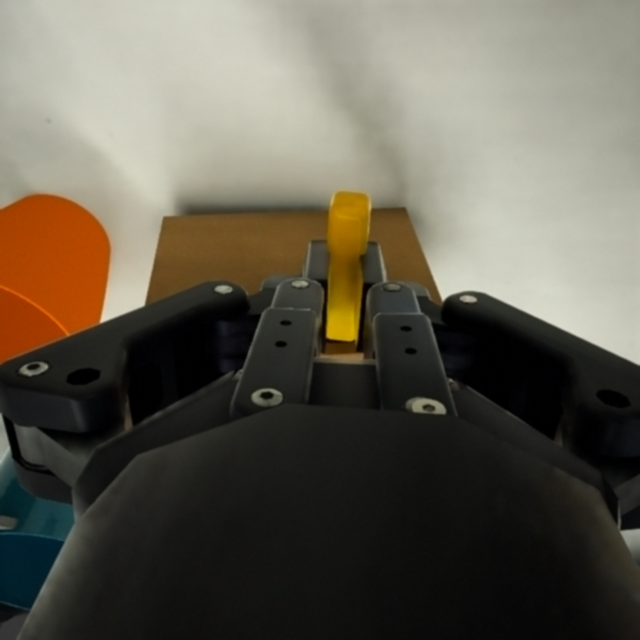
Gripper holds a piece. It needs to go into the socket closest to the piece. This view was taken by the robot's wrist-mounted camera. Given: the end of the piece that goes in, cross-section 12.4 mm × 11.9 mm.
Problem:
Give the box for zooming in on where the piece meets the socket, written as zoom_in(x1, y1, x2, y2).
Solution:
zoom_in(250, 200, 440, 390)
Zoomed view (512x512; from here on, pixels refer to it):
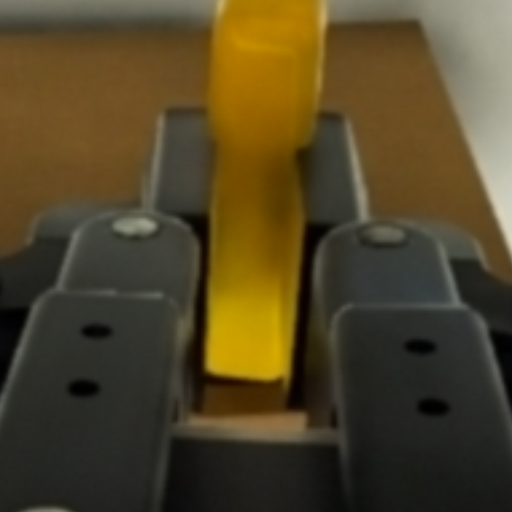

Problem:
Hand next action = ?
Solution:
Twist the piece 13 degrees counterclockwise, as seen from its back end. Move the piece 2.9 mm away from the camera. Then push it straight in.

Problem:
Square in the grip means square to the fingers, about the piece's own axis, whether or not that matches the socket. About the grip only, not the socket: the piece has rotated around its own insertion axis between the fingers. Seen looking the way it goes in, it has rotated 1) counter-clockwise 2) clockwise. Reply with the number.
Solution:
2

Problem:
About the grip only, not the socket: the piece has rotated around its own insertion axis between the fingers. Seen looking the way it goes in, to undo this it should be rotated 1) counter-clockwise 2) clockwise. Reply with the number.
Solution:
1

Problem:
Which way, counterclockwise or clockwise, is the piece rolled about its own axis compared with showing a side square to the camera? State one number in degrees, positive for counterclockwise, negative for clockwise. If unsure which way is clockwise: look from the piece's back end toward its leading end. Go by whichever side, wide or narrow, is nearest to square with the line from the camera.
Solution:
-3

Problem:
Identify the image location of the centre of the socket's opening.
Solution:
(242, 348)

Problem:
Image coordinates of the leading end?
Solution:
(246, 355)

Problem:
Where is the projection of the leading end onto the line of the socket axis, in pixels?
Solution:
(243, 340)

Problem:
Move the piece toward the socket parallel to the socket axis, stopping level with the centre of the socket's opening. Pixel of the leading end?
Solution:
(245, 364)

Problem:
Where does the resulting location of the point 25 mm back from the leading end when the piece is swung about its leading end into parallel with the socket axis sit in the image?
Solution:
(253, 201)
